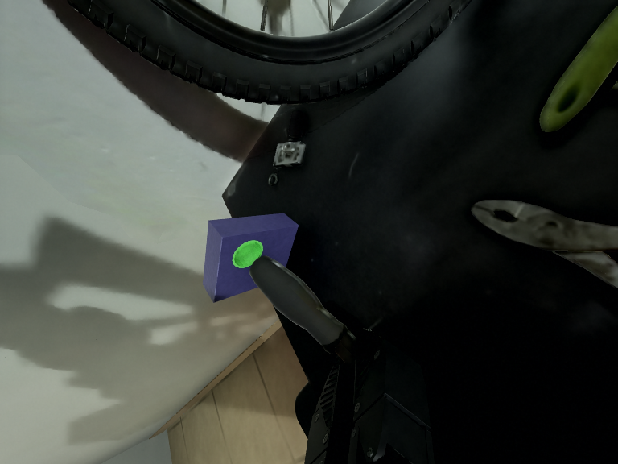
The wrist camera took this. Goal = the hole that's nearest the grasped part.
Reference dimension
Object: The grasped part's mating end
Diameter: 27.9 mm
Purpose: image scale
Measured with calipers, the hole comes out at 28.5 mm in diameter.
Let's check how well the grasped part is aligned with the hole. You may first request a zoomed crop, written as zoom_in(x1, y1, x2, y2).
zoom_in(230, 220, 350, 340)
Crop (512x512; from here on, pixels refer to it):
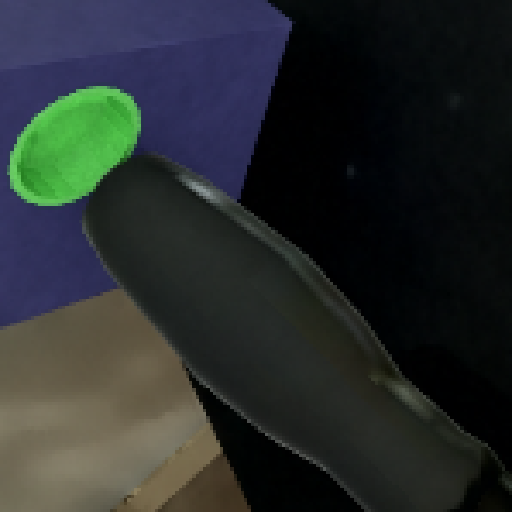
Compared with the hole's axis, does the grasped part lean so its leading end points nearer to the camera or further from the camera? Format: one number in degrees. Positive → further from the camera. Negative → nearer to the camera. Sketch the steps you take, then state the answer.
Leading end at x=115, y=183
50 mm back along its center line: x=259, y=329
If it were straight, that would be at x=242, y=329
The difference has a component of 14.0 px further from the camera
At about 2.2 px/mm, that's 14.0 / 2.2 = 6.4 mm
Its back end leans asin(6.4 / 50) = 7° that way, so its leading end points nearer to the camera
So: -7
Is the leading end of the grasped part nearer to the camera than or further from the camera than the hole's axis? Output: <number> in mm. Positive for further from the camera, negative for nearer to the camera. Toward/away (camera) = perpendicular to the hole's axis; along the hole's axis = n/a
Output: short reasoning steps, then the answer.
Leading end at x=115, y=183, hole at x=77, y=147
Gap along the axis ≈ 6.9 mm
Pushed straight in, it lands at x=100, y=166
Its miss has a component of 29.0 px further from the camera
Scale that way ≈ 2.79 px/mm
Offset = 29.0 / 2.79 = 10.4 mm
So: 10.4
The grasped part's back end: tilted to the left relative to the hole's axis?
no
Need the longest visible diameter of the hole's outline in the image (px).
129
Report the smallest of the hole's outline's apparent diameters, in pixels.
83
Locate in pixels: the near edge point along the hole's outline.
x=48, y=114
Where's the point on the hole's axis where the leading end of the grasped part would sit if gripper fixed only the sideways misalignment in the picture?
x=93, y=165
